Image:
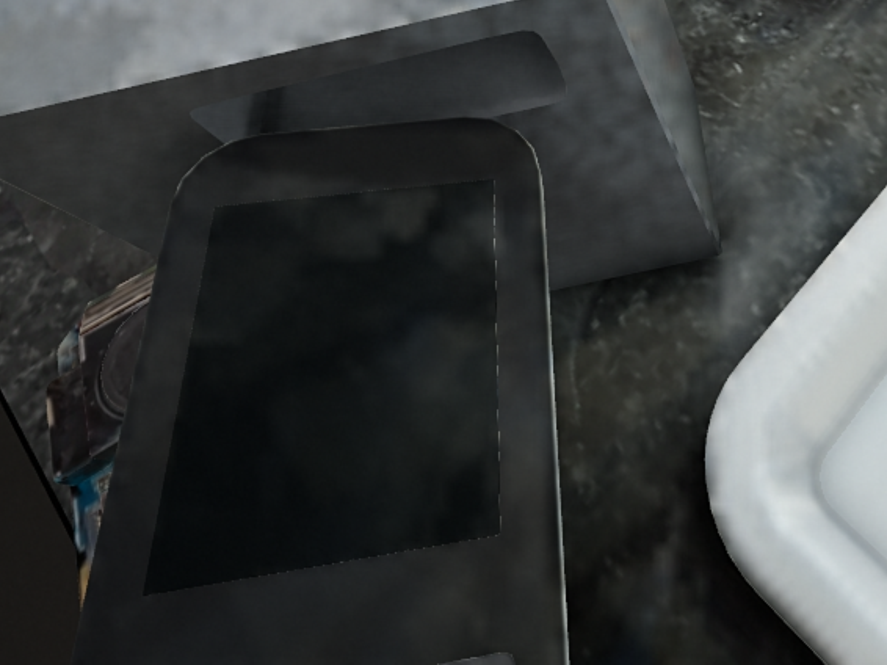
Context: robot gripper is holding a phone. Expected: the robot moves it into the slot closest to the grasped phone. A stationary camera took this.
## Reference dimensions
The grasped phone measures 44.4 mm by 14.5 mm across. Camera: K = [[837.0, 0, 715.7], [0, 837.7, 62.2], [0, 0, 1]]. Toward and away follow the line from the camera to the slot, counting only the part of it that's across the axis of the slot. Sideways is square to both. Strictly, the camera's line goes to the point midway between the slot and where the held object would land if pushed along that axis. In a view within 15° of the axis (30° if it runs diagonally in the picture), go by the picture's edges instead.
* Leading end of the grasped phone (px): (376, 145)
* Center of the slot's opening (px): (385, 101)
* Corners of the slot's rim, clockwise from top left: (174, 108), (536, 27), (577, 98), (258, 168)
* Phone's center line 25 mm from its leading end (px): (362, 327)
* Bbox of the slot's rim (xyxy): [174, 27, 577, 168]
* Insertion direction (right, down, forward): [-0.15, -0.81, 0.56]
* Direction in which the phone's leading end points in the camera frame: [-0.17, -0.81, 0.56]
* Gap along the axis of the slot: 2.7 mm
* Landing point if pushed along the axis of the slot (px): (377, 129)
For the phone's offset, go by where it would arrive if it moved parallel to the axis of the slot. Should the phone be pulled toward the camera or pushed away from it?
pulled
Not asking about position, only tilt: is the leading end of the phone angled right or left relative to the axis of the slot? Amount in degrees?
1 degree left
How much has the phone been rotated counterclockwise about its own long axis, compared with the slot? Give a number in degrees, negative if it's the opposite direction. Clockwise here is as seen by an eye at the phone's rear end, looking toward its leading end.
-16
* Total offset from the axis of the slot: 7.1 mm
